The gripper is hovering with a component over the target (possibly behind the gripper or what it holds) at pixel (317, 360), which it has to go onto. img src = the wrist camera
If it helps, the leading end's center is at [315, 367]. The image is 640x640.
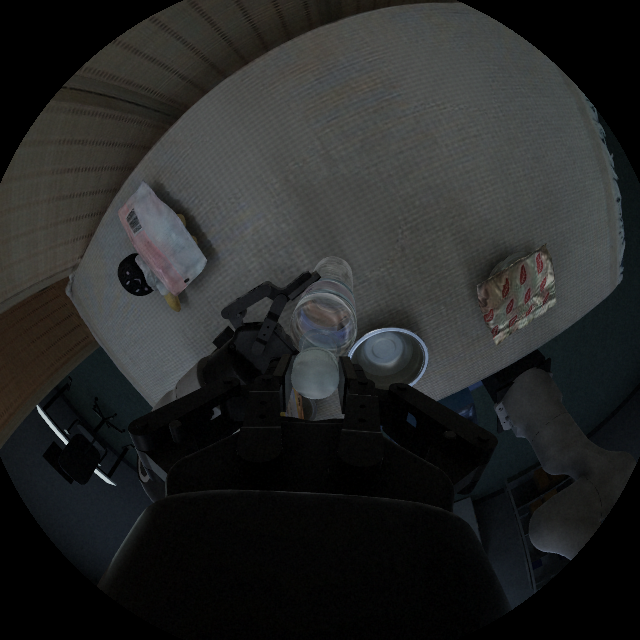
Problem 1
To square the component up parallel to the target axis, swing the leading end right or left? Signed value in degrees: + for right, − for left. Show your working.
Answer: Leading end at [315, 367]
10 mm back along its center line: [315, 375]
If it were straight, that would be at [314, 377]
The difference has a component of 0.7 px right
At about 1.58 px/mm, that's 0.7 / 1.58 = 0.4 mm
Its back end leans asin(0.4 / 10) = 2° that way, so its leading end points left
=> +2
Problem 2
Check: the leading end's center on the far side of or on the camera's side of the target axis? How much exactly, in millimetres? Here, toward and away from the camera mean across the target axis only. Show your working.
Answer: Leading end at [315, 367], target at [317, 360]
Gap along the axis ≈ 5.2 mm
Pushed straight on, it lands at [316, 363]
Its miss has a component of 2.5 px away from the camera
Scale that way ≈ 1.16 px/mm
Offset = 2.5 / 1.16 = 2.2 mm
=> Far side, 2.2 mm
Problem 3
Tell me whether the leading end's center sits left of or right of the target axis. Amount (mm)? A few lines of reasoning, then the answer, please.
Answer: Leading end at [315, 367], target at [317, 360]
Gap along the axis ≈ 5.2 mm
Pushed straight on, it lands at [316, 363]
Its miss has a component of 0.3 px left
Scale that way ≈ 1.46 px/mm
Offset = 0.3 / 1.46 = 0.2 mm
=> Left, 0.2 mm
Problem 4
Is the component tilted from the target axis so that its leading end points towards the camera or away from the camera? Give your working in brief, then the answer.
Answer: If it were straight, the component would be seen about 39° from end-on
It's seen about 29° from end-on
Its back end leans 39 - 29 = 10° towards the camera, so its leading end points away from the camera
=> Away
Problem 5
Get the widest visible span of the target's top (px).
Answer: 37 px
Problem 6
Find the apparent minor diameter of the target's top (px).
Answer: 29 px
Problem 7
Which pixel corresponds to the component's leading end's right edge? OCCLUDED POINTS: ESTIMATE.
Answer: [338, 371]
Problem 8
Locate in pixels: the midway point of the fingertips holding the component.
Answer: [315, 373]
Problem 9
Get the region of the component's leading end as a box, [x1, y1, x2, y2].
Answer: [293, 346, 338, 386]
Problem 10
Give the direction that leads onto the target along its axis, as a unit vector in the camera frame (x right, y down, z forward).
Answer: [0.10, -0.45, 0.89]
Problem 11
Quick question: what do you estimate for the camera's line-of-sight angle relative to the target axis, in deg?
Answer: 37°
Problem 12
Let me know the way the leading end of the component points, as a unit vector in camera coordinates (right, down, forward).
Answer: [0.02, -0.30, 0.95]
